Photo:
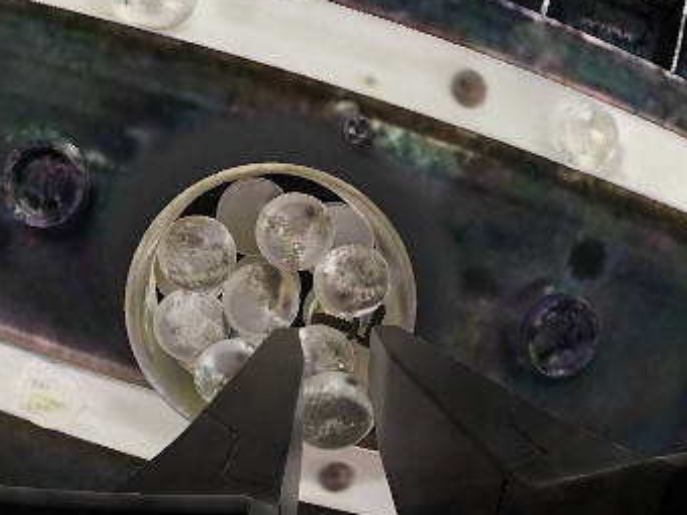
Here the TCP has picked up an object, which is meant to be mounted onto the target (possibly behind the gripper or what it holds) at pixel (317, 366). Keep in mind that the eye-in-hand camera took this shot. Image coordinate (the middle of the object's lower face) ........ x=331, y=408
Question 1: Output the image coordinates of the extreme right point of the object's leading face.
x=376, y=398

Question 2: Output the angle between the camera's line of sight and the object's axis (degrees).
34 deg

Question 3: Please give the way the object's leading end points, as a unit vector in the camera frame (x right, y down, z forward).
[0.03, -0.30, 0.95]

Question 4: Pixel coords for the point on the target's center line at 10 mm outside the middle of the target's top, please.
x=322, y=383

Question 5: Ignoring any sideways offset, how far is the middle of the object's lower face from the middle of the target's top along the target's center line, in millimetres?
22 mm

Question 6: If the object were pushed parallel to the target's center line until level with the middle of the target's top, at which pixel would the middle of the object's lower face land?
x=320, y=367

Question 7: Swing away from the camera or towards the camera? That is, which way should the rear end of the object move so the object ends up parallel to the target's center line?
Towards

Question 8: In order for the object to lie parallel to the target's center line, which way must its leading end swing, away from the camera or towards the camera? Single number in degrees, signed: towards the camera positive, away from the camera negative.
-10

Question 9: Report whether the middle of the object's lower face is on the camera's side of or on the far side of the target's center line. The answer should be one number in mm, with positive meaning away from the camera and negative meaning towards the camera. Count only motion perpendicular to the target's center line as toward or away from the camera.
0
